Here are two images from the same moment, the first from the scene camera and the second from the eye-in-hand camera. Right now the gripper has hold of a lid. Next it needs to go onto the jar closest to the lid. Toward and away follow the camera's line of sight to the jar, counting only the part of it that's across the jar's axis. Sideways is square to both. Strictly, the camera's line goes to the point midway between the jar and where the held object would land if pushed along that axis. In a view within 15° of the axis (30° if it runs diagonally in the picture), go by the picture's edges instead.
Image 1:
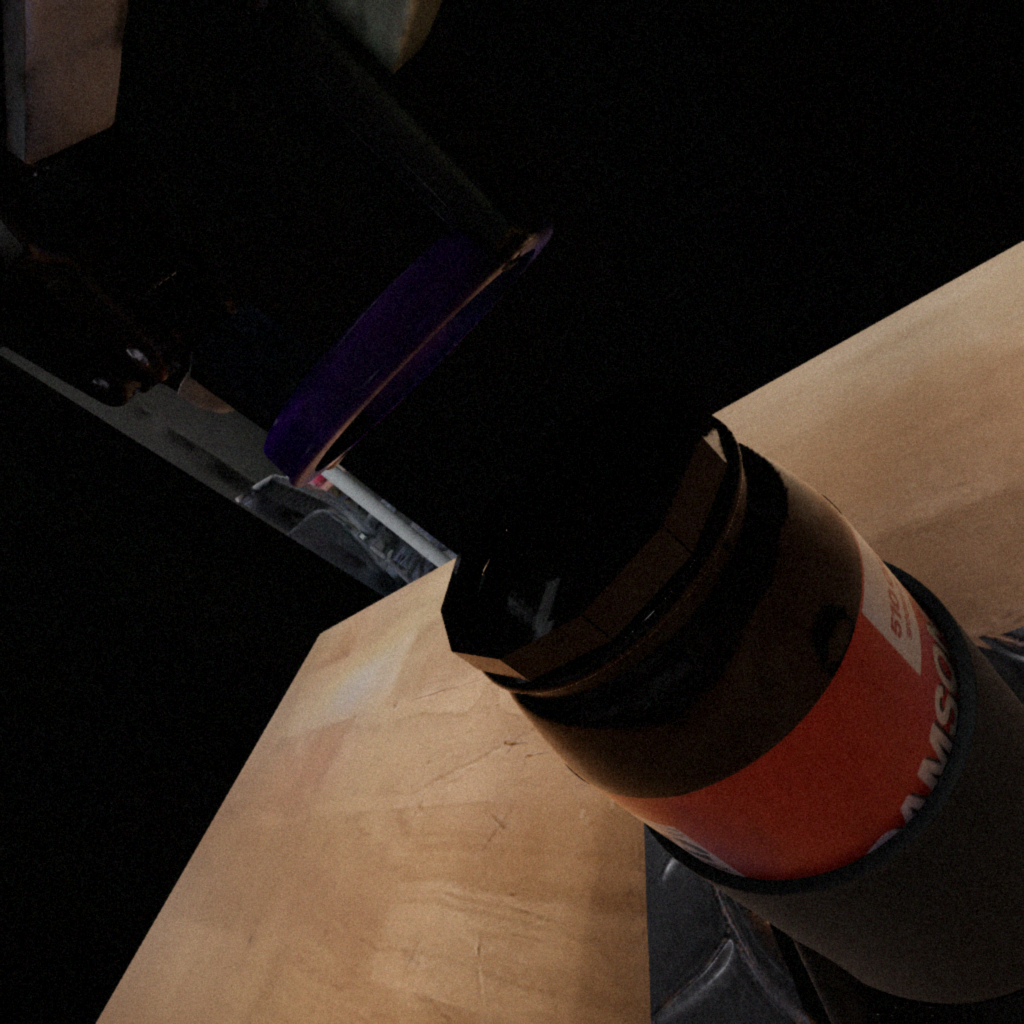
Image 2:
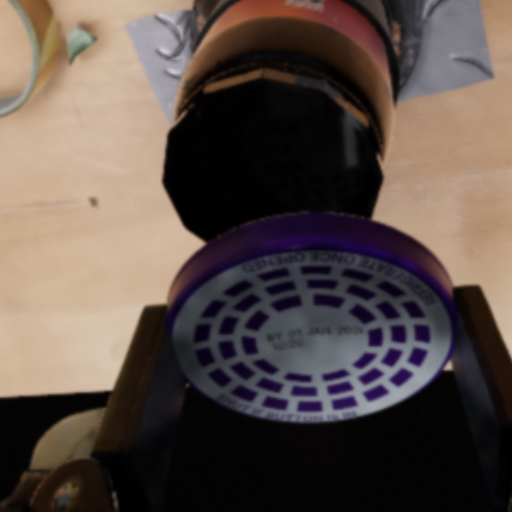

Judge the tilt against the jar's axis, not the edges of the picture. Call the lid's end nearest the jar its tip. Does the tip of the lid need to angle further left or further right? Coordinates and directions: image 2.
Further right
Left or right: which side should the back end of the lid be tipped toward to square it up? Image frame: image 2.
Left
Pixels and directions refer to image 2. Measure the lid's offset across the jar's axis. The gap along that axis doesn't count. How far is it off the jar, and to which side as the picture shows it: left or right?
15 mm to the right
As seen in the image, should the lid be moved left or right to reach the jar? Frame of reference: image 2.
Left
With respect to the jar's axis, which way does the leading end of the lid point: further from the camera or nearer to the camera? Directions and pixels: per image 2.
Nearer
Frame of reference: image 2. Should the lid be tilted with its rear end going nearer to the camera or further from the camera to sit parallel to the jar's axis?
Nearer
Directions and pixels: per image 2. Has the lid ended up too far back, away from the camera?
Yes
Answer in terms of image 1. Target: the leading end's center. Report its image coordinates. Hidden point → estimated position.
(425, 364)
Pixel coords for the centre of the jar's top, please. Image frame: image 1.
(553, 508)
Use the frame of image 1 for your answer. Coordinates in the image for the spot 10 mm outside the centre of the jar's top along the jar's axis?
(513, 472)
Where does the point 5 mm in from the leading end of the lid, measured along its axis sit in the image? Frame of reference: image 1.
(406, 344)
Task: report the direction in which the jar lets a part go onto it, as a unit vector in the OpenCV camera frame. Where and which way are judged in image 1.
[0.71, 0.60, 0.36]
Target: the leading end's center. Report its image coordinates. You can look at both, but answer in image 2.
(312, 314)
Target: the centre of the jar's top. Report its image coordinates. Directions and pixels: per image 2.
(271, 180)
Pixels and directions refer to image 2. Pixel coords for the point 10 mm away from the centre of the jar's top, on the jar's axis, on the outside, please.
(267, 202)
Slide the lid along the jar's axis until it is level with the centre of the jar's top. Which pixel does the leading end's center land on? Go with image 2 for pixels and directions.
(317, 232)
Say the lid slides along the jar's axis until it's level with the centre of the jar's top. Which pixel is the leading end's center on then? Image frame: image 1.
(537, 466)
